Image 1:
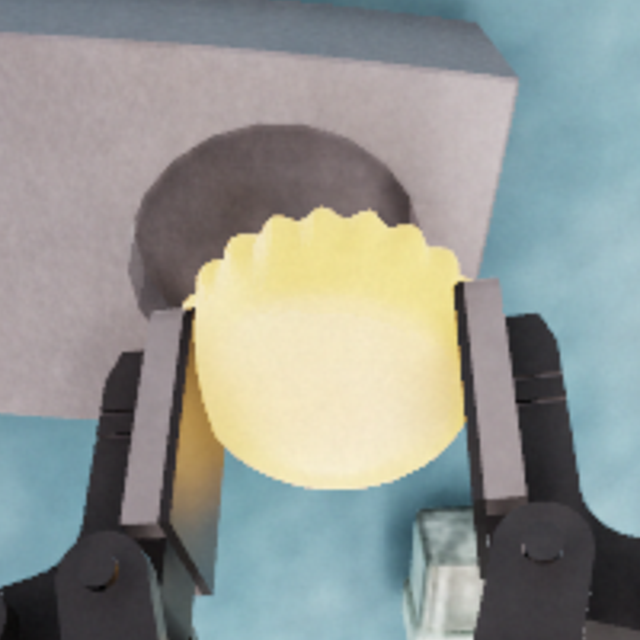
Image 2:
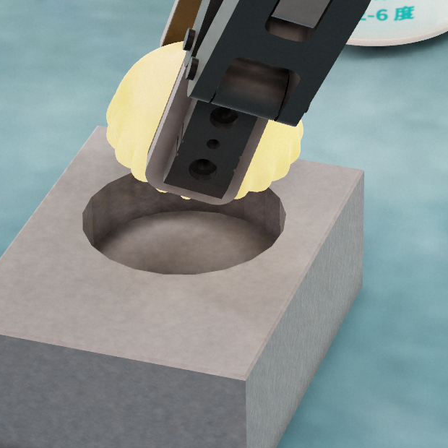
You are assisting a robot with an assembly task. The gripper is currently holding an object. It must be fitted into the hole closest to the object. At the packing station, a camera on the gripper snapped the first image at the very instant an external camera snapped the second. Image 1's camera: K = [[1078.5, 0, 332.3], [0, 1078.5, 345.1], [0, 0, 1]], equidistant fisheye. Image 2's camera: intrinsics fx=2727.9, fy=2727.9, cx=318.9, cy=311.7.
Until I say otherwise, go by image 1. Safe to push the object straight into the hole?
Not yet. Swing the object's rear end 7 degrees right and 7 degrees towards the camera, pivoting on its leading end. Move the object 8.4 mm left and 3.9 mm towards the camera. Then guide it straight in.
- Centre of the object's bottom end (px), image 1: [336, 325]
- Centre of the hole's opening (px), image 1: [276, 262]
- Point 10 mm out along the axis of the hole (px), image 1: [278, 292]
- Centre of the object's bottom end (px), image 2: [202, 145]
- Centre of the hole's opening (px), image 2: [183, 217]
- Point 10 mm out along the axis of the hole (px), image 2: [182, 182]
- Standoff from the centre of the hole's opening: 15.5 mm
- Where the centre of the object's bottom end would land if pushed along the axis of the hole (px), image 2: [204, 199]
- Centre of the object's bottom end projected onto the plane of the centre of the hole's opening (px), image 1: [328, 277]

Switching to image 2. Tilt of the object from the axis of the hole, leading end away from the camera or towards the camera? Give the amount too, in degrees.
Away, 8 degrees

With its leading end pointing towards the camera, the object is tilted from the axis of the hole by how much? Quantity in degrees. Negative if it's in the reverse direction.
-8
